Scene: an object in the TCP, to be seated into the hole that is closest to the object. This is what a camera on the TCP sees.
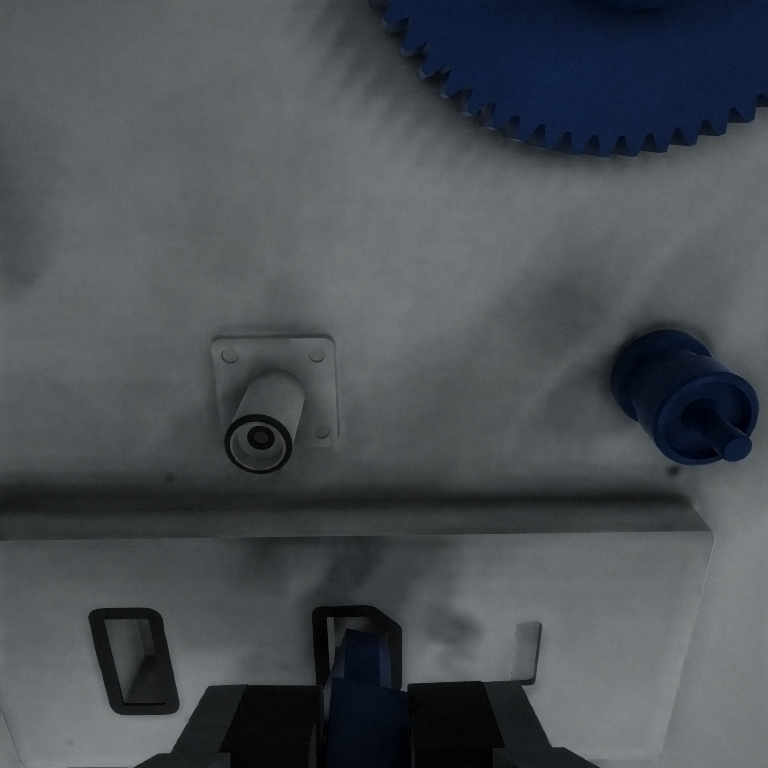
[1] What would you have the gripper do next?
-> It's lined up and straight, so guide it straight in.
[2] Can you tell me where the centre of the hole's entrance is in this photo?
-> (358, 659)
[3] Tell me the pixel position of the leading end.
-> (355, 672)
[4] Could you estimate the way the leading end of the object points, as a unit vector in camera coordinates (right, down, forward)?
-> [-0.01, -0.40, 0.91]
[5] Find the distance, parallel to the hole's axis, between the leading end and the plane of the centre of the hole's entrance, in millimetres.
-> 2.2 mm
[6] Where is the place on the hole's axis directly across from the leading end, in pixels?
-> (357, 670)
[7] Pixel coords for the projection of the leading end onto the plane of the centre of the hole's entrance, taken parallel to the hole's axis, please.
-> (355, 661)
